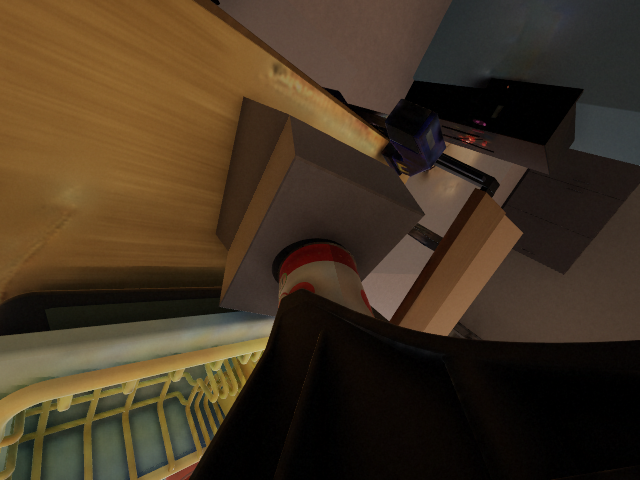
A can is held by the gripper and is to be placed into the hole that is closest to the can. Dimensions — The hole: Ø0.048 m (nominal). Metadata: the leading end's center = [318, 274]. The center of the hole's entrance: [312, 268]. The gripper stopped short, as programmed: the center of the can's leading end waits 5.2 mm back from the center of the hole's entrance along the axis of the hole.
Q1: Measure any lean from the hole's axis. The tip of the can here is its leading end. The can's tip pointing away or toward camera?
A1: away

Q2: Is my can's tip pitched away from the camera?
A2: Yes.

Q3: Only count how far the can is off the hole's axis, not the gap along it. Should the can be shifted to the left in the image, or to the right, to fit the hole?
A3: It should be shifted to the left.

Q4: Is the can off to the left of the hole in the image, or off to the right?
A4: It's off to the right.

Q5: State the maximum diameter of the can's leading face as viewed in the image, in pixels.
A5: 80 px

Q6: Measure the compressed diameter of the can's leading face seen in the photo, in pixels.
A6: 61 px

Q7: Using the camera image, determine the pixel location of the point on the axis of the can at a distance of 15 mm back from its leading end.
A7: [321, 293]

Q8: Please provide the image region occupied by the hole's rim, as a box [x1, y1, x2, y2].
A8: [271, 238, 351, 292]

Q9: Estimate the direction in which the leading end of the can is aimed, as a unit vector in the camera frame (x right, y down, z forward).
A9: [-0.12, -0.54, 0.83]

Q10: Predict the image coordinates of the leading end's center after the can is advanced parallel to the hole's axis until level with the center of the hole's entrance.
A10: [316, 268]

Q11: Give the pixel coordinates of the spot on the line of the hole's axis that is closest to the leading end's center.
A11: [313, 275]

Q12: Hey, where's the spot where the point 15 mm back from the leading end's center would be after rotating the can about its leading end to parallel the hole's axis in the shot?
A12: [321, 296]

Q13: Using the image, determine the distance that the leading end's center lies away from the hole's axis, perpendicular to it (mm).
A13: 3 mm
